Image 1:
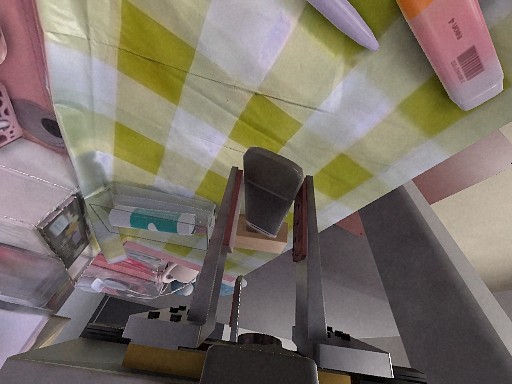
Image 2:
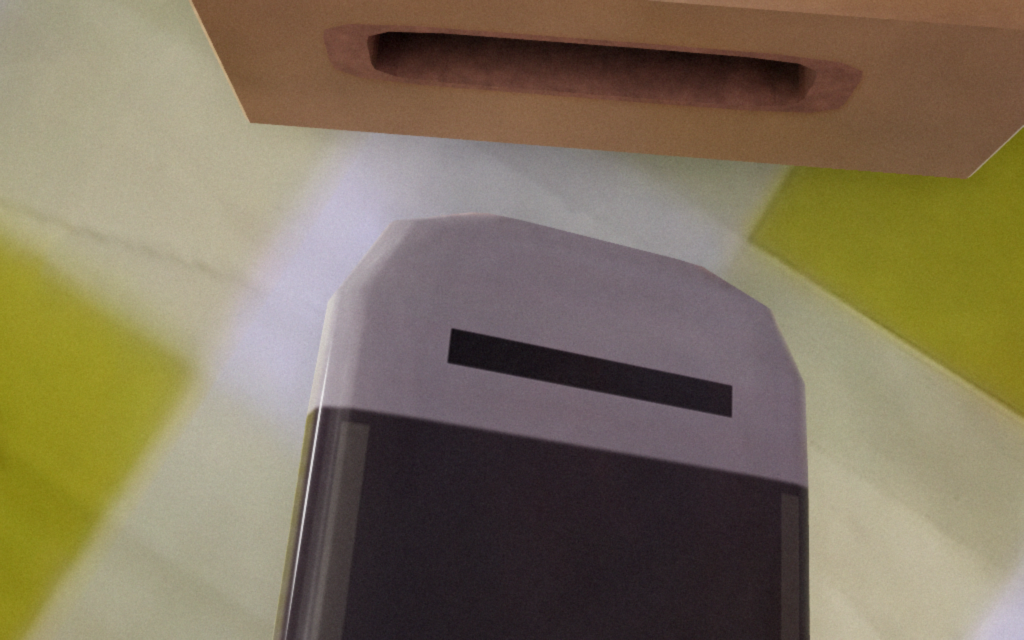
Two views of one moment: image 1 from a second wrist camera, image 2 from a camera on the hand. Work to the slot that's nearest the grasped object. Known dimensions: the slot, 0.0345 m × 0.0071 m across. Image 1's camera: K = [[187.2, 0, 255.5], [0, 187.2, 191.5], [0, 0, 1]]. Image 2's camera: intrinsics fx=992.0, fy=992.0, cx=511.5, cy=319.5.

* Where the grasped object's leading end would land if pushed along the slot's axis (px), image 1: (260, 234)
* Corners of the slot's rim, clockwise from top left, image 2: (363, 26), (825, 62), (797, 110), (374, 77)
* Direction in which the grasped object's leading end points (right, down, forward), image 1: [-0.03, 0.47, 0.88]
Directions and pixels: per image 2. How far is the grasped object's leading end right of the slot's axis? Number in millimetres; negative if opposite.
+0.6
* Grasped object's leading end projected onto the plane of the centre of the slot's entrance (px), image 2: (599, 33)
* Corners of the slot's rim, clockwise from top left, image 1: (246, 225), (276, 229), (276, 235), (245, 231)
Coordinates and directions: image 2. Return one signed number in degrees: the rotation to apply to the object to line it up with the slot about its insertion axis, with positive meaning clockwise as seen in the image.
-21
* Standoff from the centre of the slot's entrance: 16.9 mm
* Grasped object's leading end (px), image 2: (587, 249)
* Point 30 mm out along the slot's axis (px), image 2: (566, 452)
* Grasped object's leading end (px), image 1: (260, 229)
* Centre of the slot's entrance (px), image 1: (260, 230)
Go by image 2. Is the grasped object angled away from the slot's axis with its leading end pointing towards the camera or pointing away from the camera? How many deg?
1 deg away
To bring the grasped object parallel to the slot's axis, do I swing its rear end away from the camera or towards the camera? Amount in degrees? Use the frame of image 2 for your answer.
1 deg away
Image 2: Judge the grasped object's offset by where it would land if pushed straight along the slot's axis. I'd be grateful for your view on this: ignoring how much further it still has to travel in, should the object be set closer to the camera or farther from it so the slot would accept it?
farther
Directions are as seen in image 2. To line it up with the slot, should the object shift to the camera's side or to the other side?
the other side
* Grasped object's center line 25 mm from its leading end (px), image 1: (262, 221)
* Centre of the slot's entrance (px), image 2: (589, 70)
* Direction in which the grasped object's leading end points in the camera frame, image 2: [0.09, -0.94, 0.32]
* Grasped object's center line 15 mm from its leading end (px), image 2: (572, 468)
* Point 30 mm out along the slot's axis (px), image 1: (262, 220)
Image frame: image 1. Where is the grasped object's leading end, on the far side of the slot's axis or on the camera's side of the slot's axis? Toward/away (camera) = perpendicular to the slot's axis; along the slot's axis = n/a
Camera's side
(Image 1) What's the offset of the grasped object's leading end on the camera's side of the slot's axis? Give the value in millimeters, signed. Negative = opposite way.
+5.0
